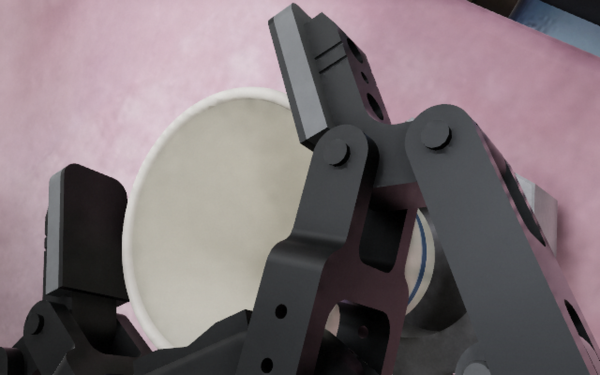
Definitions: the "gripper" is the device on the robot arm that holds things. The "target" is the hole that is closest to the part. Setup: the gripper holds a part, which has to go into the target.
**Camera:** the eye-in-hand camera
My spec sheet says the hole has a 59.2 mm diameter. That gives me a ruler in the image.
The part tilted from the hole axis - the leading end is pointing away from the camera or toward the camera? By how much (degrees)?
0°
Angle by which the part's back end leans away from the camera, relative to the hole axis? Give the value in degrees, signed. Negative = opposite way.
0
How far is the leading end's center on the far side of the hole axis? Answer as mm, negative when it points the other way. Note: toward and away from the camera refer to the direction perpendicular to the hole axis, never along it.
13
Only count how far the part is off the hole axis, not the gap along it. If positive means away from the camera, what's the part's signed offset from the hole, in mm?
+13 mm
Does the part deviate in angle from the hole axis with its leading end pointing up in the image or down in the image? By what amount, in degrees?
Down, 2°
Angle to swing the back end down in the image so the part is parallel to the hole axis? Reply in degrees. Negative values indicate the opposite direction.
2
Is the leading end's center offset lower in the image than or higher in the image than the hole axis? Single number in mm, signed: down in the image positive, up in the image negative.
2
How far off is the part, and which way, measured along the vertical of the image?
2 mm toward the bottom
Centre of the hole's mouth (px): (404, 253)
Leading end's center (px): (367, 255)
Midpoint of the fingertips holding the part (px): (184, 106)
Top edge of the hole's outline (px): (412, 171)
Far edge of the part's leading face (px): (308, 248)
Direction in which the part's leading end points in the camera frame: [0.53, 0.18, 0.83]
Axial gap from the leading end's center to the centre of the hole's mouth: 2 mm
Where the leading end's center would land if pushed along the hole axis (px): (370, 255)
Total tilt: 2°
